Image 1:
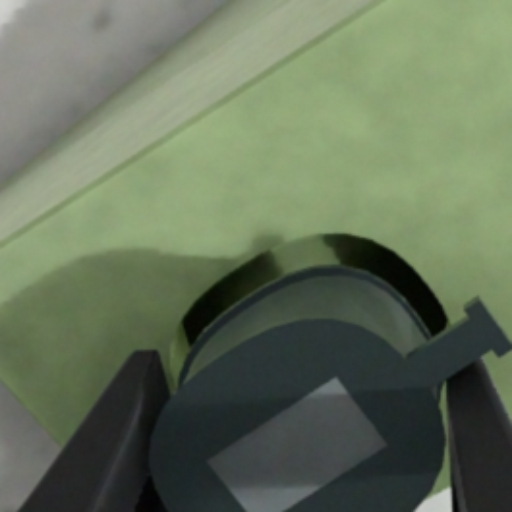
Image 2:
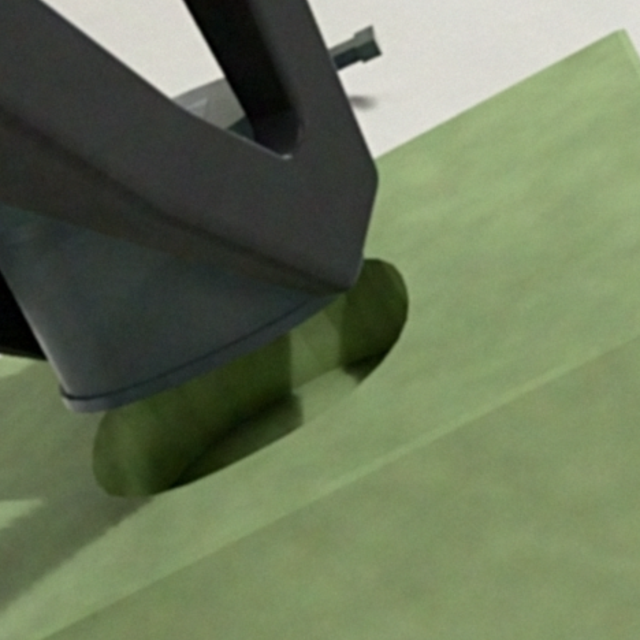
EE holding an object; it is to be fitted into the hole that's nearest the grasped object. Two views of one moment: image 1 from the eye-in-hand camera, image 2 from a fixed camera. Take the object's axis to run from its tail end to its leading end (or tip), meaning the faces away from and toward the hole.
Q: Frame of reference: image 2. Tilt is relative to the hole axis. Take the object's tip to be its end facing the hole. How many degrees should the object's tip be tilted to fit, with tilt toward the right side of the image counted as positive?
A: 6°
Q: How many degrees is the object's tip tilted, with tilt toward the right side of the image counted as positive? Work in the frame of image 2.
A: -6°
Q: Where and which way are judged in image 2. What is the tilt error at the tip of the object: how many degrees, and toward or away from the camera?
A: 7° toward the camera
